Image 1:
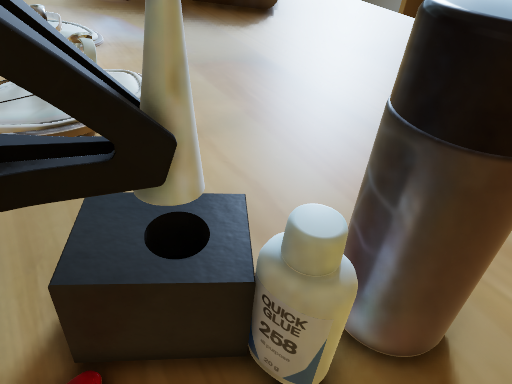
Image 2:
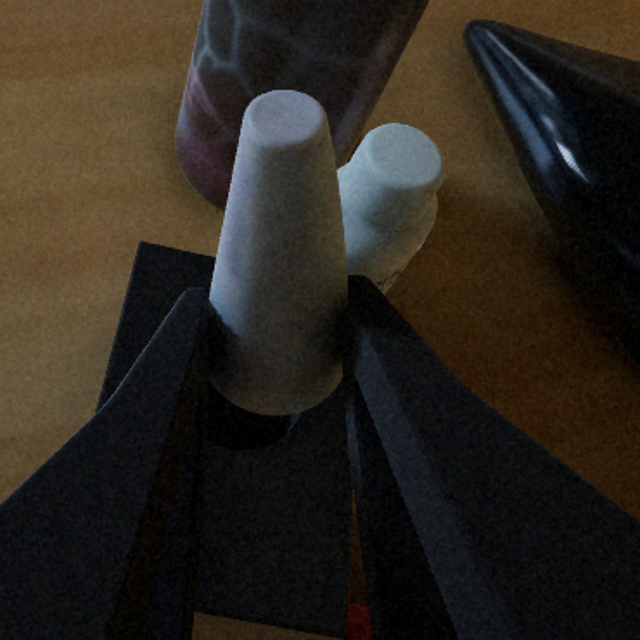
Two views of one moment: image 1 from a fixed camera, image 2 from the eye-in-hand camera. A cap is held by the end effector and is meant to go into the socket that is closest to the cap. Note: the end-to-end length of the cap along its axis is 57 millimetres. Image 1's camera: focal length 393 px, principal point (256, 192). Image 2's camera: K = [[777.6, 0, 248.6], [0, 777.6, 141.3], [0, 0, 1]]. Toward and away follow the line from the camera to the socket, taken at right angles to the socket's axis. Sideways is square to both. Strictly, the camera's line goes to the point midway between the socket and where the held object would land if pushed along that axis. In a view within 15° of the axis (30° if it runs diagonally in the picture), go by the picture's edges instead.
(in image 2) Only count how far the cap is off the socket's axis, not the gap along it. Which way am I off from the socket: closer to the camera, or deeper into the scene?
Closer to the camera.
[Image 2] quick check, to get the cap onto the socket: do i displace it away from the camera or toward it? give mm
away from the camera, 1 mm
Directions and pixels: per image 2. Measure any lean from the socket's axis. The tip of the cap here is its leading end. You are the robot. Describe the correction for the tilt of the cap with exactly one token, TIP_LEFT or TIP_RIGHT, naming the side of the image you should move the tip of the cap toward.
TIP_LEFT
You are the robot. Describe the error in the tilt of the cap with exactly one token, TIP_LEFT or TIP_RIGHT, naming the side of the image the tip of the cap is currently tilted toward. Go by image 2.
TIP_RIGHT
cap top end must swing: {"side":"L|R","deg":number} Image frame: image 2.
{"side":"R","deg":11}
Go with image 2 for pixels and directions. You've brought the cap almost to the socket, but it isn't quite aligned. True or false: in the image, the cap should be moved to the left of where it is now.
True
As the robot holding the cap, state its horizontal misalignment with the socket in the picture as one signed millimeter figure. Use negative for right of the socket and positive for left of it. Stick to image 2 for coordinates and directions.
-2 mm
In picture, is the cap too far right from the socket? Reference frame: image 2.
Yes
